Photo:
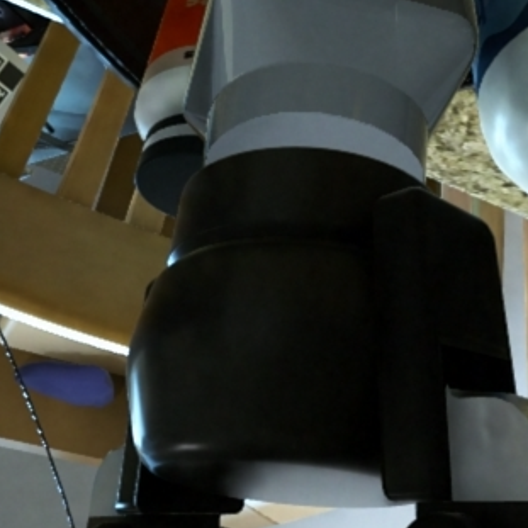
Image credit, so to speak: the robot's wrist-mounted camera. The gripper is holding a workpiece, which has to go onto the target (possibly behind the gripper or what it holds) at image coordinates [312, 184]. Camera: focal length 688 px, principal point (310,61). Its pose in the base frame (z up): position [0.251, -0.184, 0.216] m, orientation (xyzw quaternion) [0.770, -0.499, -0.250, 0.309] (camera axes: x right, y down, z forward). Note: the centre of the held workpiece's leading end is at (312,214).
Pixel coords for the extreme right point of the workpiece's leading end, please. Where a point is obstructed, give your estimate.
(442,226)
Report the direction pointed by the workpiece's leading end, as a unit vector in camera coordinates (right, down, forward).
[0.08, -0.77, 0.63]
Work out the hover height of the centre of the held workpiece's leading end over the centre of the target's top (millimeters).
6
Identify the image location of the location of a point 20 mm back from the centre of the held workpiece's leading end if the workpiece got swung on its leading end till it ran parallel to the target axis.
(302,323)
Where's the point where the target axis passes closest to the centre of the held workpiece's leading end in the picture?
(309,214)
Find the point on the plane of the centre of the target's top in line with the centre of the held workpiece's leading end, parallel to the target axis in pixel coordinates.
(314,184)
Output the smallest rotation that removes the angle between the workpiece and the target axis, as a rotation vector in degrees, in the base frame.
[-1, 4, 0]
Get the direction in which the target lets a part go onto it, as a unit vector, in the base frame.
[0.00, 0.00, -1.00]
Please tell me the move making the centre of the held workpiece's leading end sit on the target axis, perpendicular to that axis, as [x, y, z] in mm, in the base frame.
[-0.3, 0.4, 0.0]
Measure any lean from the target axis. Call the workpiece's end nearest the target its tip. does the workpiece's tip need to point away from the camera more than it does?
yes
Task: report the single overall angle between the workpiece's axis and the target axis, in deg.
4
